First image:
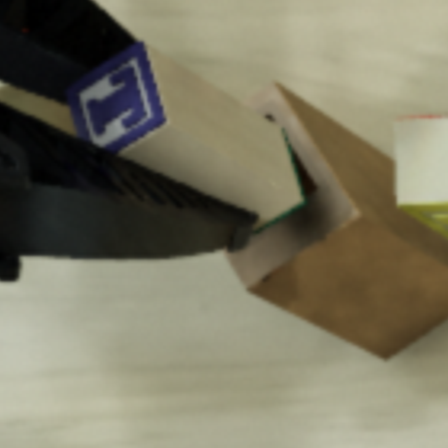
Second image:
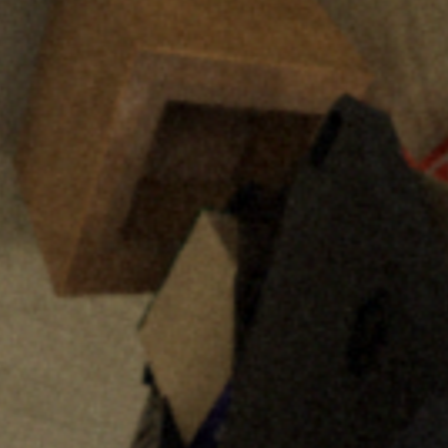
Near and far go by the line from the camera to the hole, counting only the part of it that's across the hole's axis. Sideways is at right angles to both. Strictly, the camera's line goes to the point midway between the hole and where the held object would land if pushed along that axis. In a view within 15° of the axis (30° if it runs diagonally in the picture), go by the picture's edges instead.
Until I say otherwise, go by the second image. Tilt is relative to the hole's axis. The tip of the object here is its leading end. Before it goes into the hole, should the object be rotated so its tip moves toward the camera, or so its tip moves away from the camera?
It should be rotated so its tip moves toward the camera.

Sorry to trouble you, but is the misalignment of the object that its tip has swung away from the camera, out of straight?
Yes

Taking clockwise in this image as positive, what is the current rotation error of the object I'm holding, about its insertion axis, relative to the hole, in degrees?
+10°

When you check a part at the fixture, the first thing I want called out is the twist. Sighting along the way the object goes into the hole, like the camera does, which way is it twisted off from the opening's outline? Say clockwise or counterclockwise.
clockwise

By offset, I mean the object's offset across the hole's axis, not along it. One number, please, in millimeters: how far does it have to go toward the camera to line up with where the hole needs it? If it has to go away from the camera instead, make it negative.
+17.0 mm

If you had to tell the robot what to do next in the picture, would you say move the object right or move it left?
I'd say move it right.
